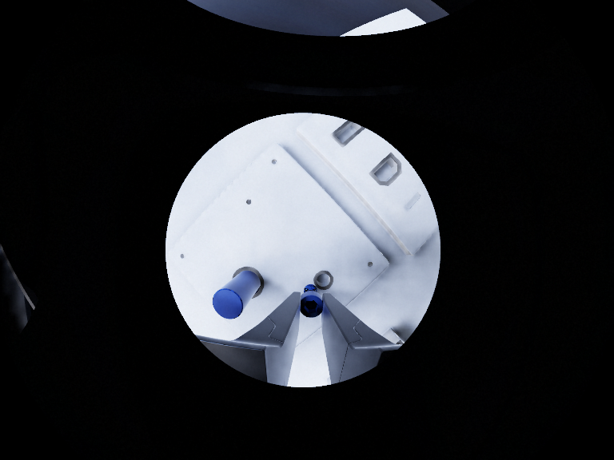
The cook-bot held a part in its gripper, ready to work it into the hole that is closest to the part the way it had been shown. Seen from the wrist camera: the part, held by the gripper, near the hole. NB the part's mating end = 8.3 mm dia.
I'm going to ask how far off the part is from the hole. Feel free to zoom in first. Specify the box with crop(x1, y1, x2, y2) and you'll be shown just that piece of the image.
crop(260, 240, 360, 340)
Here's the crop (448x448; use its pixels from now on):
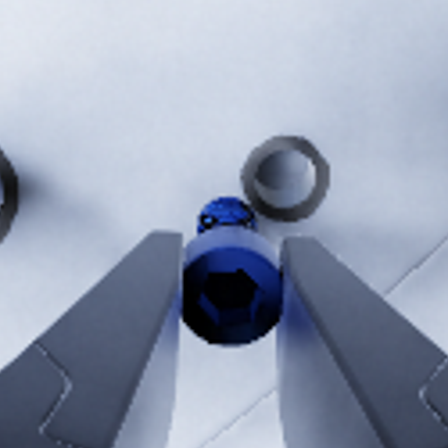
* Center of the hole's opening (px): [285, 179]
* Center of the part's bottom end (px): [226, 222]
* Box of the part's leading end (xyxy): [197, 195, 255, 249]
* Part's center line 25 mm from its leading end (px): [230, 287]
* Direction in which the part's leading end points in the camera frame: [0.00, -0.04, 1.00]
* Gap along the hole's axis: 1.1 mm
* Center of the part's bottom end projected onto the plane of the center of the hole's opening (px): [226, 220]
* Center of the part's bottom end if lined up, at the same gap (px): [286, 181]
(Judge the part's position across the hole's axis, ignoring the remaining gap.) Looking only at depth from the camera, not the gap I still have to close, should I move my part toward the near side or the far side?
Toward the near side.
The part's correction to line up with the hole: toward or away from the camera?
Toward
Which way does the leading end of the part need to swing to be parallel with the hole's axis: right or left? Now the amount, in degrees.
Left, 1 deg
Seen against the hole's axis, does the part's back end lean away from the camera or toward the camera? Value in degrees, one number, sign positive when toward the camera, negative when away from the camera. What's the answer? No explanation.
0
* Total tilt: 1 deg
